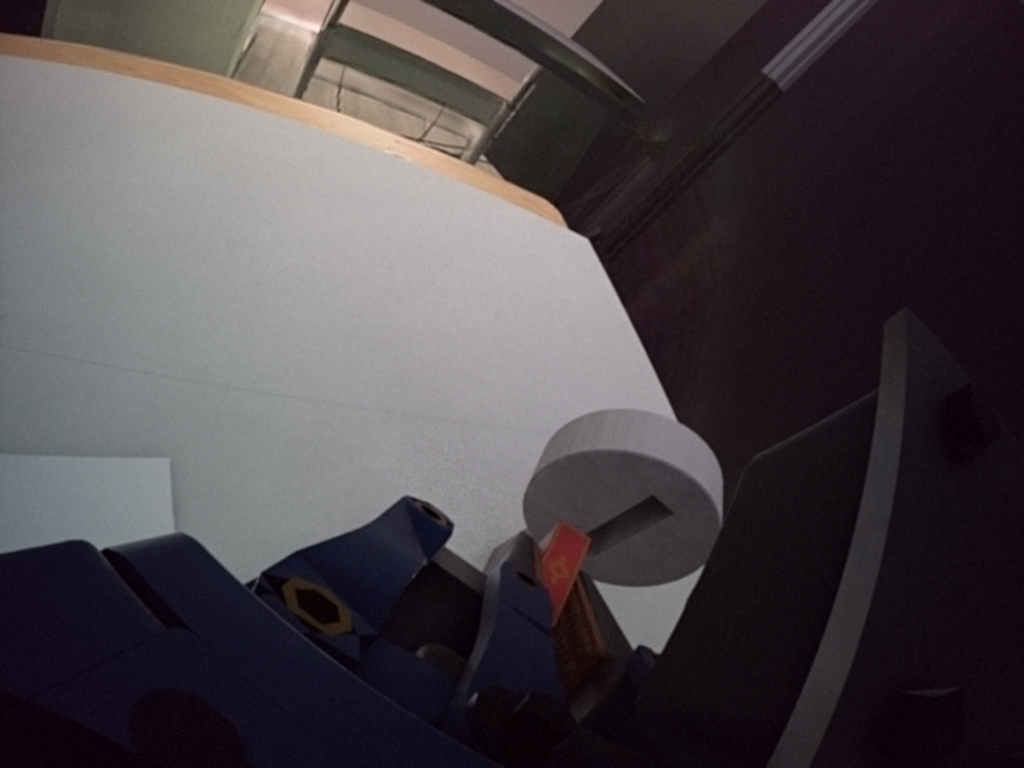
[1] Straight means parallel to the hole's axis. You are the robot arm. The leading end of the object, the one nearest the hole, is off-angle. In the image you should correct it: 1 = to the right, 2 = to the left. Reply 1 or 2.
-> 2
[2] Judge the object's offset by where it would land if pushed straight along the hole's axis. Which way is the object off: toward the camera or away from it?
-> Toward the camera, 13.1 mm.
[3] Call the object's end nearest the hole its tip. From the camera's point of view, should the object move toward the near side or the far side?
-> Toward the far side.
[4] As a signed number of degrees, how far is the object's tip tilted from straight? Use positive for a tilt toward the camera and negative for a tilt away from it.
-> -5°
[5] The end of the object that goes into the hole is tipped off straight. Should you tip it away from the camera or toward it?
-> toward
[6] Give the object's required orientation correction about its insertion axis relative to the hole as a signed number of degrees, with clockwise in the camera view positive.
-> 12°
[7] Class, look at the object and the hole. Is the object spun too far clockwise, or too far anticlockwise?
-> anticlockwise
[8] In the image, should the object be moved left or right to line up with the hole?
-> Right
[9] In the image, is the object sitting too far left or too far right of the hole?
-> Left
